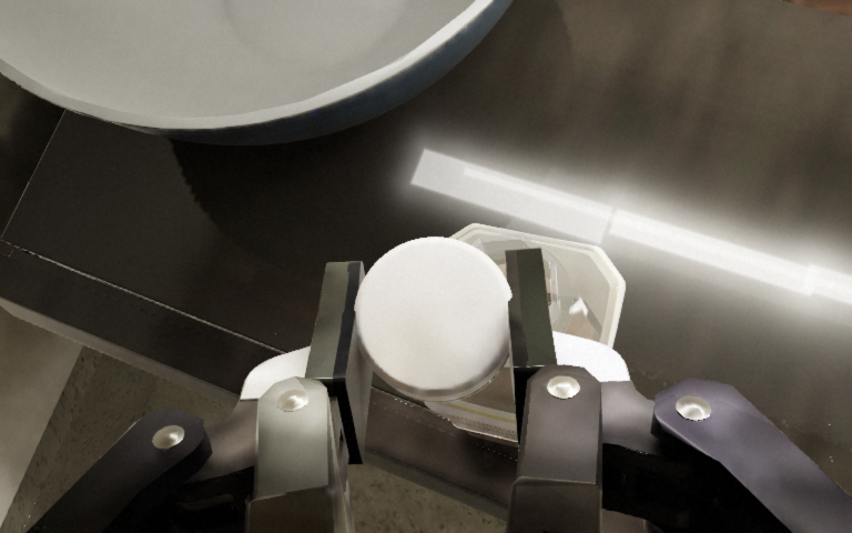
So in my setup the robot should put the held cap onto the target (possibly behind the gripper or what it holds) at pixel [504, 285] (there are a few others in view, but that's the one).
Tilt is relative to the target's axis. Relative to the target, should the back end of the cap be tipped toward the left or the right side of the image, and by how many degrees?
Toward the left side, 3.6 degrees
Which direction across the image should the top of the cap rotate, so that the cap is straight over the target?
Left
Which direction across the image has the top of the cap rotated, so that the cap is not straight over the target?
Right
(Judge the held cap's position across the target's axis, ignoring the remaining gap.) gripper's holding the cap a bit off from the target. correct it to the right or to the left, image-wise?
to the right
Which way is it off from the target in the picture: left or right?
Left
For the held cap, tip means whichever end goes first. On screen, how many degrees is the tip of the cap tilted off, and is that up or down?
4.6°, up
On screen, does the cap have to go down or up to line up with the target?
Up
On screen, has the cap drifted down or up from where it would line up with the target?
Down
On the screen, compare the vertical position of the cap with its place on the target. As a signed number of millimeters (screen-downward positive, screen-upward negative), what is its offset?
+12.3 mm
